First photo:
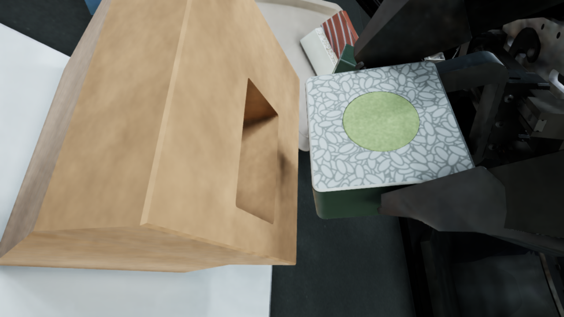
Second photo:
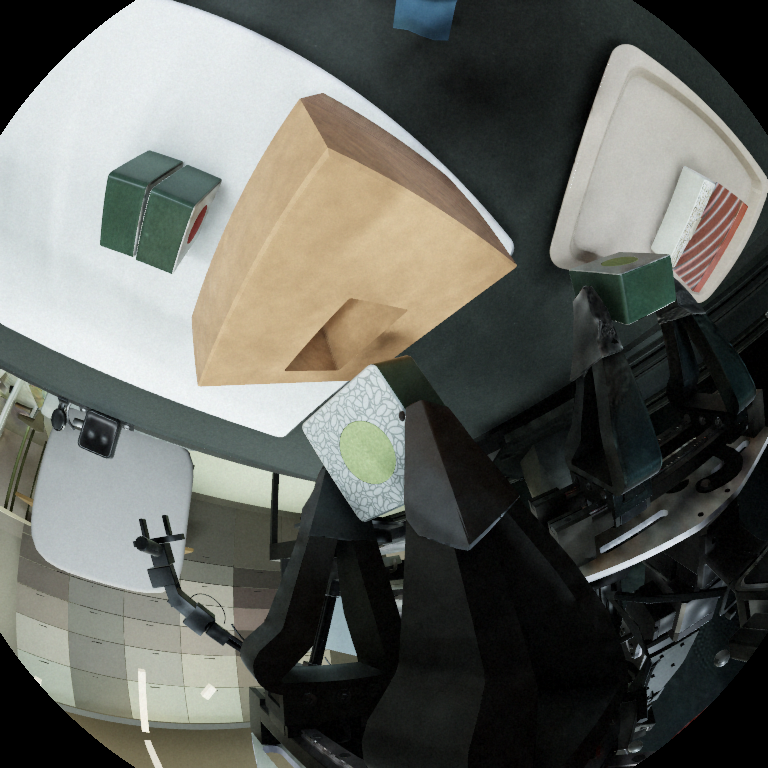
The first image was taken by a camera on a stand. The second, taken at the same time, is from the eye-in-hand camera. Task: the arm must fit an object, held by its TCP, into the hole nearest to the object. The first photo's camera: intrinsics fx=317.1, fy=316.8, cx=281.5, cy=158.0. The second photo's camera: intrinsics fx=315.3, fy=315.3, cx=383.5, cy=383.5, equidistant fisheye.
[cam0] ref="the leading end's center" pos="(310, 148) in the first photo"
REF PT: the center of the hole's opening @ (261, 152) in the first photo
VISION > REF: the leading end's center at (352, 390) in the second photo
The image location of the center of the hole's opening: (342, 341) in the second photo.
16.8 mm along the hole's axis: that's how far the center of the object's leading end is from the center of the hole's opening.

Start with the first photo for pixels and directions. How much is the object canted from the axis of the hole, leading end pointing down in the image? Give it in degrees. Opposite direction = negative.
-2
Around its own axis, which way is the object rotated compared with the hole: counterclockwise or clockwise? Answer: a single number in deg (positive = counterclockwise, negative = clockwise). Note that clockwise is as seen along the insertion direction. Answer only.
-6
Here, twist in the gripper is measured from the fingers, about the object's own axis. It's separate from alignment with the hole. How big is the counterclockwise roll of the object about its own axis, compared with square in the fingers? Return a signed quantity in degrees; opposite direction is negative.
-5
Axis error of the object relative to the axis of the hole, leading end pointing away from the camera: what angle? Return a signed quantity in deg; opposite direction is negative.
-14
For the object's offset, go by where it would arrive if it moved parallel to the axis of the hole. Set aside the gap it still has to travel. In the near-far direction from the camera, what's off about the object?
It's too near the camera.
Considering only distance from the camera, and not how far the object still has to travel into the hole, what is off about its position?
It is too close to the camera
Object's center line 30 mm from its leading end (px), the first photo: (418, 138)
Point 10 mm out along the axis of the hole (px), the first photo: (290, 148)
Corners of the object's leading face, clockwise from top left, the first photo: (304, 76), (309, 118), (317, 220), (312, 191)
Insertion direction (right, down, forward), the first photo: [-0.92, 0.12, 0.37]
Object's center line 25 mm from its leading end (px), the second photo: (396, 459)
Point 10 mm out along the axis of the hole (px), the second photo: (352, 368)
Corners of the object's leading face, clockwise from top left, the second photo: (299, 425), (371, 361), (409, 352), (340, 409)
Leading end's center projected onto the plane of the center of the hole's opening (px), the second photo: (337, 343)
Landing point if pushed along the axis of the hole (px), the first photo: (258, 155)
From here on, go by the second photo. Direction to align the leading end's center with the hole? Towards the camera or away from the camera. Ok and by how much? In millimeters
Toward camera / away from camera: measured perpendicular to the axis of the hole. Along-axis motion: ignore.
Towards, 0.1 mm
